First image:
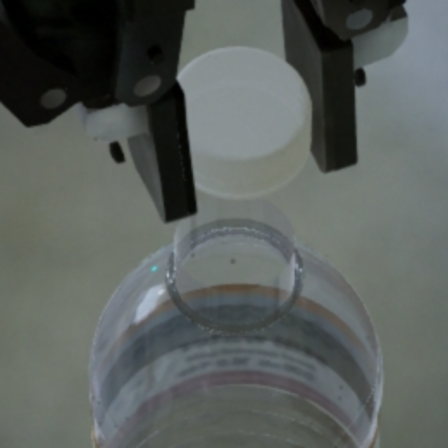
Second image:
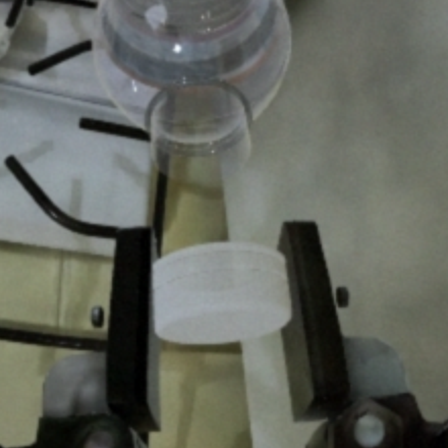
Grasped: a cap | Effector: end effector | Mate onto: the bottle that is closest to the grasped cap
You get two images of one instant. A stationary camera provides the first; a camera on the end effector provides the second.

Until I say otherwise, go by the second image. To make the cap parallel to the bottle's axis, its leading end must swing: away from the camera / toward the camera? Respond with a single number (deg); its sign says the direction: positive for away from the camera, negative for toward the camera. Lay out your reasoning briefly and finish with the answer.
Leading end at (216, 271)
10 mm back along its center line: (221, 317)
If it were straight, that would be at (221, 316)
The difference has a component of 1.6 px away from the camera
At about 1.79 px/mm, that's 1.6 / 1.79 = 0.9 mm
Its back end leans asin(0.9 / 10) = 5° that way, so its leading end points toward the camera
Answer: 5
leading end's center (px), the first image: (237, 138)
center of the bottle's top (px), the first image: (234, 271)
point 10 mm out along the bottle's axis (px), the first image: (234, 242)
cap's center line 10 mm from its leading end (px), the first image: (239, 109)
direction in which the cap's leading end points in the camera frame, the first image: [-0.03, 0.54, 0.84]
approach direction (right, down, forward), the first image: [0.01, 0.60, 0.80]
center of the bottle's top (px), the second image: (199, 122)
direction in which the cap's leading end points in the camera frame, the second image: [-0.10, -0.89, 0.45]
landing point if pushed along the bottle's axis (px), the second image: (202, 122)
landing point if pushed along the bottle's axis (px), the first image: (238, 269)

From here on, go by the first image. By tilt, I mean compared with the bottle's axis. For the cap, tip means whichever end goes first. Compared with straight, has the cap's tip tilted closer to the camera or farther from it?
Farther from the camera.

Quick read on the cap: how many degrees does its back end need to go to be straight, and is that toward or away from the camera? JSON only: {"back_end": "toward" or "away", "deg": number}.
{"back_end": "away", "deg": 5}
